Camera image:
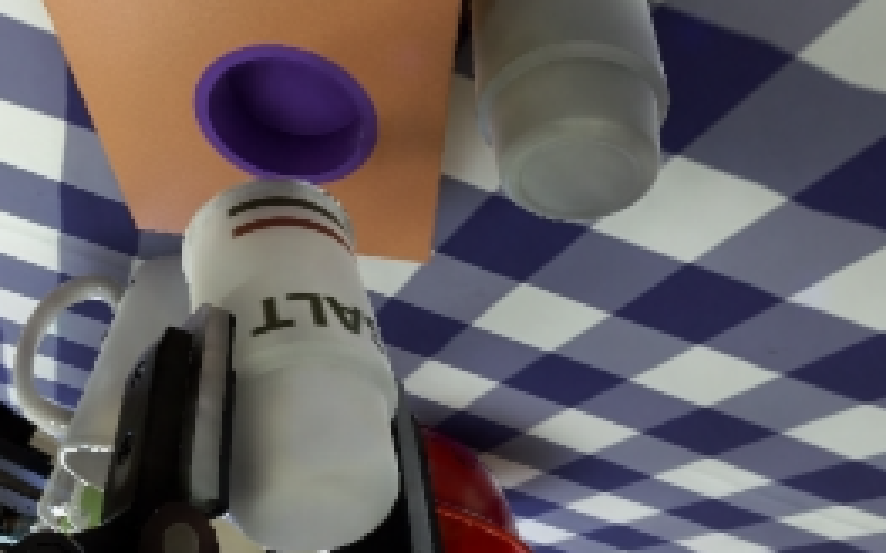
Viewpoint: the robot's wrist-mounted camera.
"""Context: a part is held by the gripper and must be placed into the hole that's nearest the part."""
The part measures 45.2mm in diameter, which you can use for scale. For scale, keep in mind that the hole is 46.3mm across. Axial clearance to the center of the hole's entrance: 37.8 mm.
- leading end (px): x=268, y=248
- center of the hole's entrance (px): x=283, y=122
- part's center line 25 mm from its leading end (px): x=281, y=316
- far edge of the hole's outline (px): x=269, y=172
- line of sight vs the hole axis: 44 degrees
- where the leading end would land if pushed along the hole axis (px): x=296, y=147
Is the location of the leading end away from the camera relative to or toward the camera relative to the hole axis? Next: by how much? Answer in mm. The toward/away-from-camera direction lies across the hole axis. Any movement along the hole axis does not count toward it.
8.7 mm away
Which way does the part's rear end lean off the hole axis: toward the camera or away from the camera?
toward
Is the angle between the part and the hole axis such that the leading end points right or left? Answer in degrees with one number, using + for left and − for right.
16
